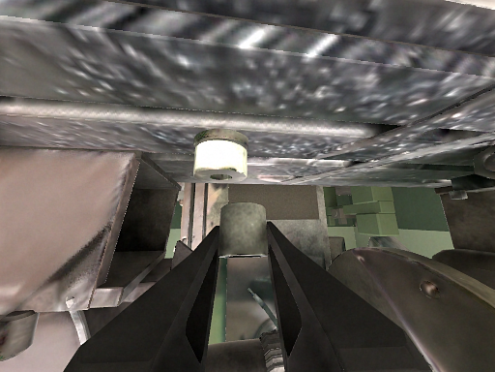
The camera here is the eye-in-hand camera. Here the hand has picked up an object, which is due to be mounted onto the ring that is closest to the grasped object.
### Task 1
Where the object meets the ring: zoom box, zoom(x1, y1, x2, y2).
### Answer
zoom(140, 150, 290, 300)
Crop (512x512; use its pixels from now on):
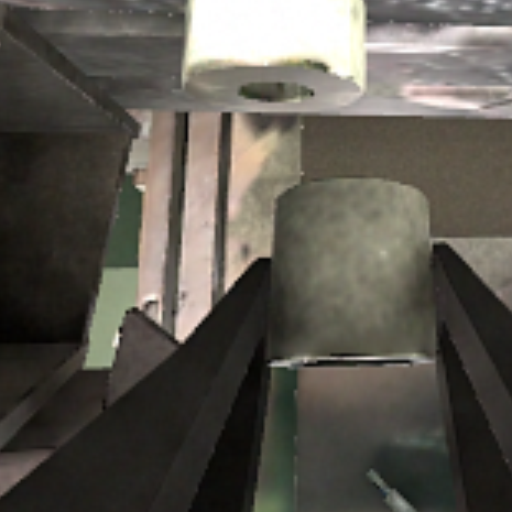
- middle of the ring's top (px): [275, 92]
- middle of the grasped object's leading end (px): [351, 203]
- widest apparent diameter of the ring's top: 185 px
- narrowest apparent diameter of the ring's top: 48 px
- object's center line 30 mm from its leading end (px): [352, 347]
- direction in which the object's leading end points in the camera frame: [-0.02, -0.89, 0.46]
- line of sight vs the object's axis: 71°
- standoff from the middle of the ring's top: 24.3 mm
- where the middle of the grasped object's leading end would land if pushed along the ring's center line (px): [351, 98]
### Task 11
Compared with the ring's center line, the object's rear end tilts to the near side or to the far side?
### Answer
near side
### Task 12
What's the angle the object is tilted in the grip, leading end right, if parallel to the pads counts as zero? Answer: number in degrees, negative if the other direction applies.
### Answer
0
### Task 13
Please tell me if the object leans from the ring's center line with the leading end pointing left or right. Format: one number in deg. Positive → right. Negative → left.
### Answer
1
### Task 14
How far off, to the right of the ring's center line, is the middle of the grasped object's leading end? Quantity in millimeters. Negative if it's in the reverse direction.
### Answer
17.3
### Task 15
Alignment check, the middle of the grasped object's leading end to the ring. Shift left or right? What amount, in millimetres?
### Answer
left, 17.3 mm
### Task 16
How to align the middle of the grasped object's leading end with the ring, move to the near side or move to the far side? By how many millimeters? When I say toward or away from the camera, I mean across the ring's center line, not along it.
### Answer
Hard to tell from this view: somewhere between 12.0 mm to the near side and 0.0 mm. I'd look again from closer, or from another side.
